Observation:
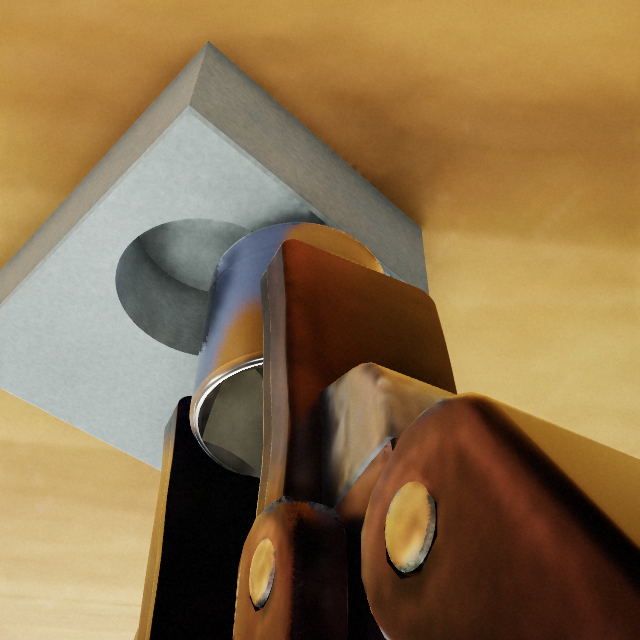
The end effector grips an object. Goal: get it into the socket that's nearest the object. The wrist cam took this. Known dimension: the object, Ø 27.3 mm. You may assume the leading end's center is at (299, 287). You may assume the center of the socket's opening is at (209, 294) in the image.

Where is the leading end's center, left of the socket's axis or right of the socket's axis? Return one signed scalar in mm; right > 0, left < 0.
14
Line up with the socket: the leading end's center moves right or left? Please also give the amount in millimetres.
14 mm left
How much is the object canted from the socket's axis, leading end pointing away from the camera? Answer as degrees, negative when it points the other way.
1
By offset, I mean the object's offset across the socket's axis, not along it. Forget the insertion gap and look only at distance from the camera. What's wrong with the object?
Too close to the camera.
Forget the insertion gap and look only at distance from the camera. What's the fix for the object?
Move it away from the camera.
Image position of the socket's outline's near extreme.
(215, 219)
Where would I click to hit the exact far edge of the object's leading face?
(288, 347)
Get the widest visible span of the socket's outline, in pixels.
189
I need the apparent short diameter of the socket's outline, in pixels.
136
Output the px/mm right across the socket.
6.3
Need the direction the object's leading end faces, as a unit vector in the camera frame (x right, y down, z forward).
[0.00, -0.68, 0.73]
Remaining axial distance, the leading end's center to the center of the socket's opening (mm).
2 mm
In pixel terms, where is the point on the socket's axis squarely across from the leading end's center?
(208, 303)
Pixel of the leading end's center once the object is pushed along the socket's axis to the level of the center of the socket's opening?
(300, 278)
